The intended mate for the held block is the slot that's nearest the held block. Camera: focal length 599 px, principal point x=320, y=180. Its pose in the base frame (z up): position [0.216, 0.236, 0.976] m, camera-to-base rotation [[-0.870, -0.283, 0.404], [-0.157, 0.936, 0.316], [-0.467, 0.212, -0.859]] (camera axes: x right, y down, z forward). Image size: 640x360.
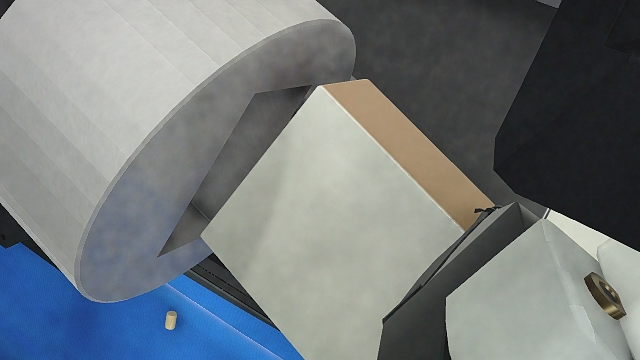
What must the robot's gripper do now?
Swing the held block's rear end 5° up in the image, pivoting on its leading end. Shift the held block 12.6 mm down in the image and 7.9 mm away from the camera. Then slide it straight in.

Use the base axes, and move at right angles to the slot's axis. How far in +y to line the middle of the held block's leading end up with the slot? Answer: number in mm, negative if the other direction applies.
13.4

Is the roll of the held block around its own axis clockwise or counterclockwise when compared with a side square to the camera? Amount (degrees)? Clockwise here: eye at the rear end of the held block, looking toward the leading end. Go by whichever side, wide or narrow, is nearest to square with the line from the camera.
31° counterclockwise

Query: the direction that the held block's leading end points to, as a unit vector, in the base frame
[0.86, -0.51, -0.02]

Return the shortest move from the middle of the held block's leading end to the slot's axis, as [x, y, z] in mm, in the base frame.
[6.5, 13.4, -0.2]

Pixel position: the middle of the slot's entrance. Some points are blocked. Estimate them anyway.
x=233, y=171

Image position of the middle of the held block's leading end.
x=281, y=157

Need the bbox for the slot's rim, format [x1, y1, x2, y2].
[156, 84, 312, 257]

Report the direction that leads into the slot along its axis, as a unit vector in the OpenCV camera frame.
[-0.72, -0.66, 0.23]

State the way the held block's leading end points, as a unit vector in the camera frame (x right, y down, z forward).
[-0.66, -0.73, 0.20]

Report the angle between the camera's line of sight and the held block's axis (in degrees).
75

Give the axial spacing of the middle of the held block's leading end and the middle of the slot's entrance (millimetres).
10.3

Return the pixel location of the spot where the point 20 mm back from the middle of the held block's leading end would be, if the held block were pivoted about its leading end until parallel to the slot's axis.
x=332, y=204

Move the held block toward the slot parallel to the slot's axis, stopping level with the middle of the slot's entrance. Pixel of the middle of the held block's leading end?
x=256, y=134

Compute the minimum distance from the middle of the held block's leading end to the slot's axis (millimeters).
14.9
